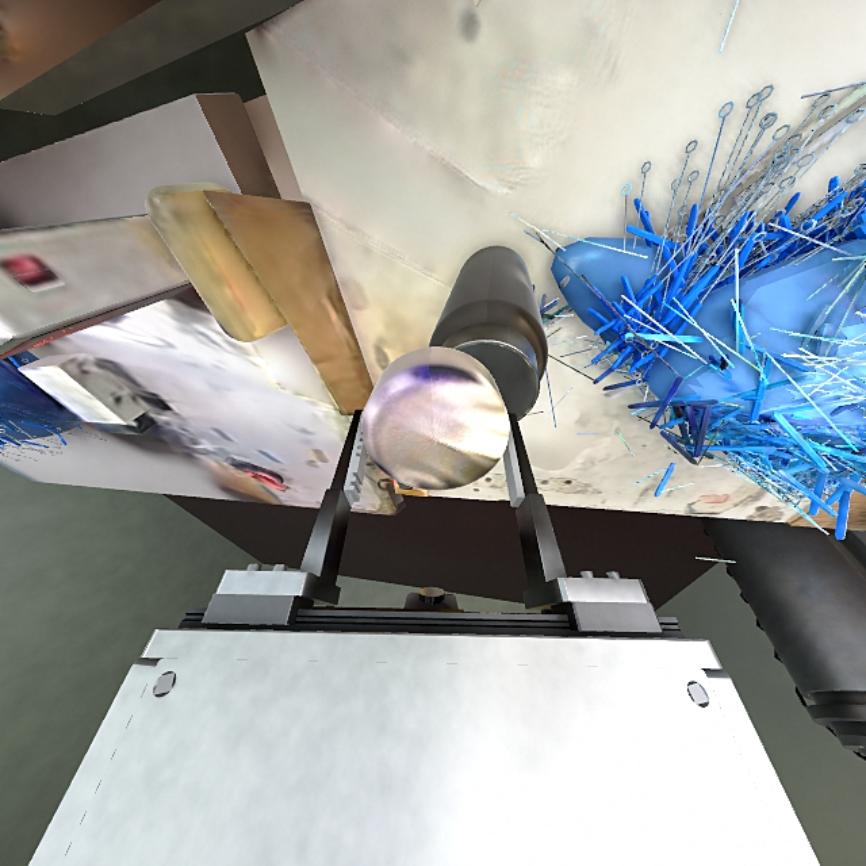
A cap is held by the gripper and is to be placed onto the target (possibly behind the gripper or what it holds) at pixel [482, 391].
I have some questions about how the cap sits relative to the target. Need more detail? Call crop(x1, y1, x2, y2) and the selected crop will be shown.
crop(340, 250, 640, 550)
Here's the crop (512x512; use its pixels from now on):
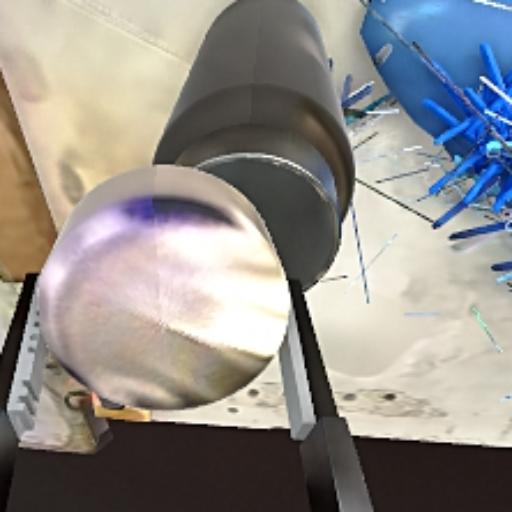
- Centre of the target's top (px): (243, 242)
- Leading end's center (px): (164, 274)
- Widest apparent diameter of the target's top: 190 px
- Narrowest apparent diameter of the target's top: 155 px
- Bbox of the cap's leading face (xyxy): [56, 165, 273, 357]
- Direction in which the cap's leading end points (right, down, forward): [0.03, -0.57, 0.82]
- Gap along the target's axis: 13 mm
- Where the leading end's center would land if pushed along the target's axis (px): (171, 249)
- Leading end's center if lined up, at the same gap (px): (240, 267)
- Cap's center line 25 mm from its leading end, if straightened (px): (148, 330)
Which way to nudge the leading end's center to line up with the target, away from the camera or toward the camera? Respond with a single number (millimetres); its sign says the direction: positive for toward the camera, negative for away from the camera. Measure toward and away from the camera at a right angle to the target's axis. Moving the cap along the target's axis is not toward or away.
8
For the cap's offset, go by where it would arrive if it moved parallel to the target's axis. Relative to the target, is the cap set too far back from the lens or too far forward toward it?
Too far back from the lens, 8 mm.
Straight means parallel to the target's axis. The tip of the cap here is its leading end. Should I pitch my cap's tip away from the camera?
No.
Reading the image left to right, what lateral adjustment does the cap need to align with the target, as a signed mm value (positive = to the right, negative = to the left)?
+23 mm
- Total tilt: 13°
